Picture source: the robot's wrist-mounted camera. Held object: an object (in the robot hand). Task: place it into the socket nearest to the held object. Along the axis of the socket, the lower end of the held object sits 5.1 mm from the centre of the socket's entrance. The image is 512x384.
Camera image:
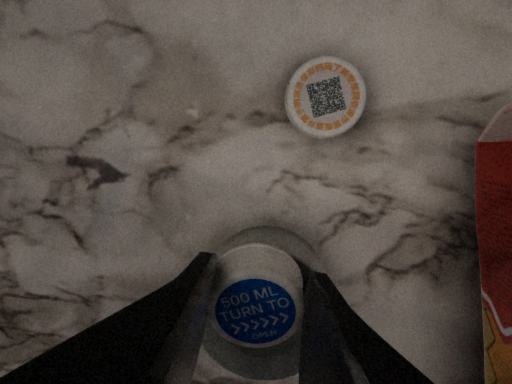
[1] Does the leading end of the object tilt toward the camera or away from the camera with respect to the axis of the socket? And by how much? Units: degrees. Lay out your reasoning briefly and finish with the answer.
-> If it were straight, the object would be seen about 25° from end-on
It's seen about 36° from end-on
Its back end leans 36 - 25 = 11° away from the camera, so its leading end points toward the camera
So: 11 degrees toward
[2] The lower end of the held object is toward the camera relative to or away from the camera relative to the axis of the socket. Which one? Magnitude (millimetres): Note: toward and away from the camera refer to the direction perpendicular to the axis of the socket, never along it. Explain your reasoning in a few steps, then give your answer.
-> Leading end at (256, 282), socket at (261, 317)
Gap along the axis ≈ 5.1 mm
Pushed straight in, it lands at (257, 276)
Its miss has a component of 39.6 px toward the camera
Scale that way ≈ 2.58 px/mm
Offset = 39.6 / 2.58 = 15.3 mm
So: 15.3 mm toward
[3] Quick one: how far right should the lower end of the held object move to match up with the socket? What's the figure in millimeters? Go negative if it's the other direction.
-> 3.7
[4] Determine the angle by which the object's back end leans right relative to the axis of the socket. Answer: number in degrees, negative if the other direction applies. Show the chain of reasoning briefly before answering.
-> Leading end at (256, 282)
10 mm back along its center line: (255, 301)
If it were straight, that would be at (253, 296)
The difference has a component of 2.8 px right
At about 3.18 px/mm, that's 2.8 / 3.18 = 0.9 mm
Its back end leans asin(0.9 / 10) = 5° that way, so its leading end points left
So: 5
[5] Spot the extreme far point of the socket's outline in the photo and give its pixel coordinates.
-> (255, 356)
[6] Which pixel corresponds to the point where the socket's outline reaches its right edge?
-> (305, 325)
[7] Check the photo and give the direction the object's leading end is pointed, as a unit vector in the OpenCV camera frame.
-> [0.03, -0.37, 0.93]
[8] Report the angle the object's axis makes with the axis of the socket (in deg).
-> 12
